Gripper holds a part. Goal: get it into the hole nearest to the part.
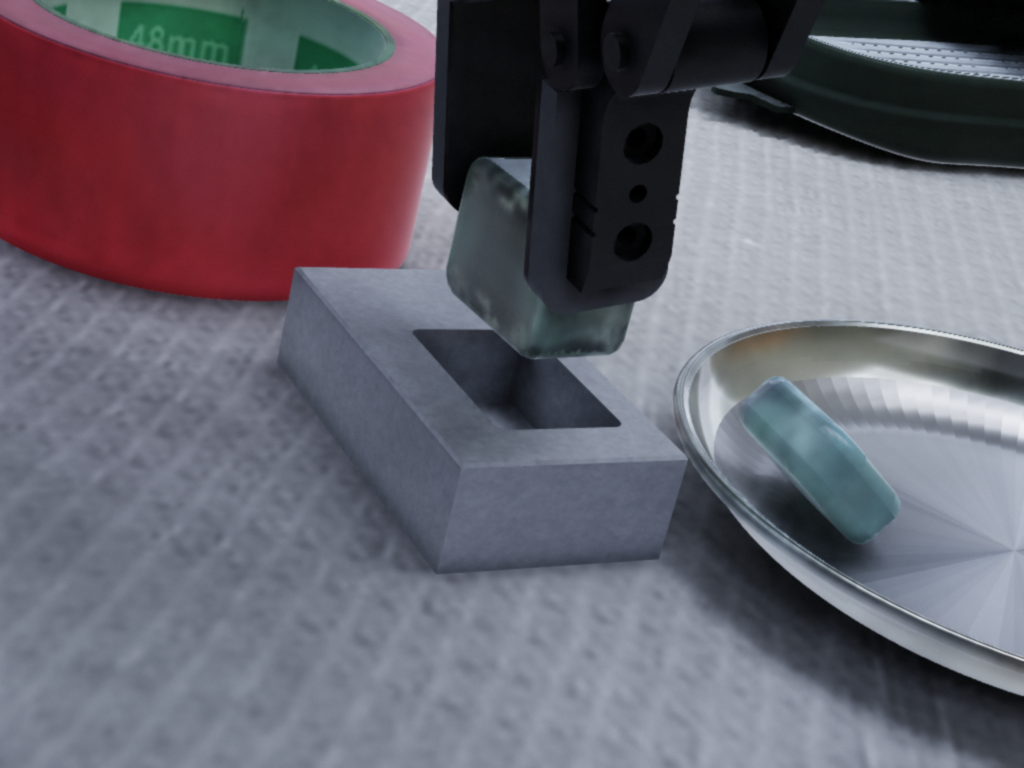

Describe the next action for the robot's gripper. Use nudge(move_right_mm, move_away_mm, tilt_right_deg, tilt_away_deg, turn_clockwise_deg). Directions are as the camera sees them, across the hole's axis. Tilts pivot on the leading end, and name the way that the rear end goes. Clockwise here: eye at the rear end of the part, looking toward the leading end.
nudge(-0.1, 0.4, 0, 0, 5)
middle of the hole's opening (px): [514, 376]
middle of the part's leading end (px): [528, 323]
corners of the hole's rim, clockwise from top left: [408, 329], [528, 329], [625, 426], [498, 430]
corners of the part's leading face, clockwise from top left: [441, 287], [529, 285], [618, 360], [527, 365]
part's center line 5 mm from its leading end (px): [534, 296]
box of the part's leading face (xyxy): [441, 285, 618, 365]
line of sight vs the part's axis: 67°
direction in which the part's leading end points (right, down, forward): [-0.22, 0.88, 0.42]
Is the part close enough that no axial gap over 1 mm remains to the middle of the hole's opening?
no
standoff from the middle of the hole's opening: 10 mm
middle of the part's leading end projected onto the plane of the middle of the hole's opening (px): [514, 377]
